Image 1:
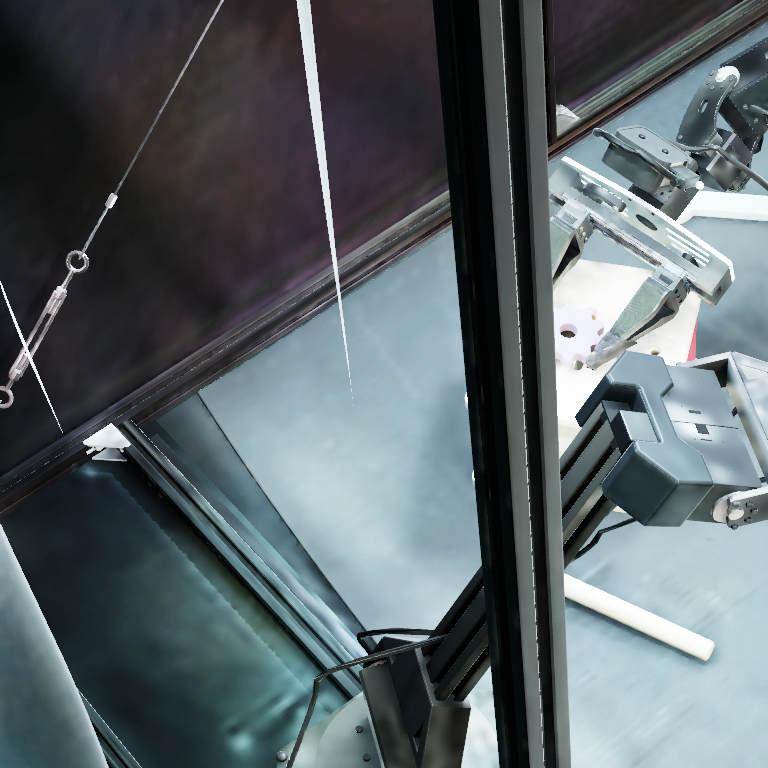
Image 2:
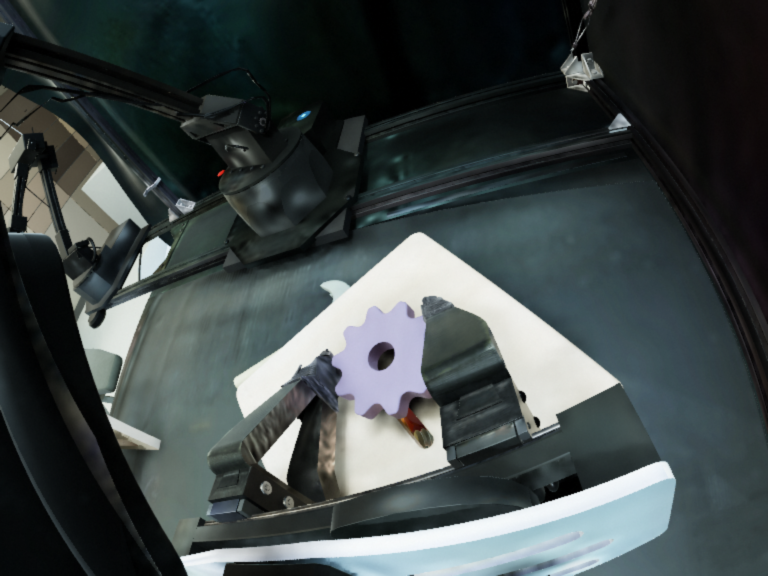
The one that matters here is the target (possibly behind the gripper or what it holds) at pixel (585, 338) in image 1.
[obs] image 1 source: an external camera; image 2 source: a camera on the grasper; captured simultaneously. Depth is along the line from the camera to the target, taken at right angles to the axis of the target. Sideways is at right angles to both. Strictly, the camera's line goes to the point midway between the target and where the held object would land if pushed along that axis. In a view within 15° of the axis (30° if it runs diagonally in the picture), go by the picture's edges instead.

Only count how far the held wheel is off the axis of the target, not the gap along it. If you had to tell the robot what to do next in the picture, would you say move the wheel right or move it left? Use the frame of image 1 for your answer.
I'd say move it right.
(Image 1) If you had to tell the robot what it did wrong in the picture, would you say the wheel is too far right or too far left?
I'd say it's too far left.
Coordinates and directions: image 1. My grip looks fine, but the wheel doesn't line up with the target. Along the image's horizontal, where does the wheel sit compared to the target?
To the left of it.
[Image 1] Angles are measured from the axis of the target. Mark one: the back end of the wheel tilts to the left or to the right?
right
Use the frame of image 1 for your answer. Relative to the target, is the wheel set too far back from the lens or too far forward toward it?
Too far forward toward the lens, 6 mm.
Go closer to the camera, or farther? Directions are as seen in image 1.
Farther.
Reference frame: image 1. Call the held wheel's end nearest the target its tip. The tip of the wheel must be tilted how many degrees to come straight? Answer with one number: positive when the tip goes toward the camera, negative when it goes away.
+2°
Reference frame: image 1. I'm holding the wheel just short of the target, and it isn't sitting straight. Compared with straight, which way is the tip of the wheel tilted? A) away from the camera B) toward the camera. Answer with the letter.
A
